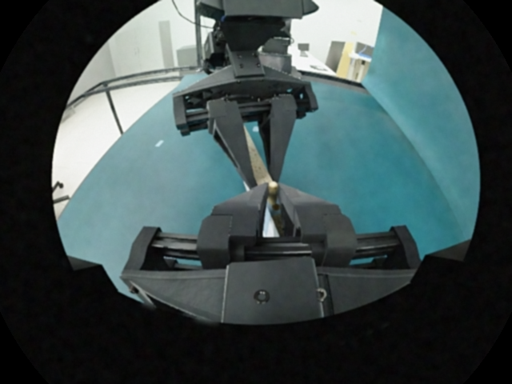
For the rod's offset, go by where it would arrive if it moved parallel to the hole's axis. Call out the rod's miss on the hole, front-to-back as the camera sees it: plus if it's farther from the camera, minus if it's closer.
+3.3 mm

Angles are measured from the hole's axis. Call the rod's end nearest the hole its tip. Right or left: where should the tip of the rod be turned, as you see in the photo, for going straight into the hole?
left

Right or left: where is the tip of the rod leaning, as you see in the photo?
right

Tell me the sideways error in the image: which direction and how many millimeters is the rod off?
Left, 4.1 mm
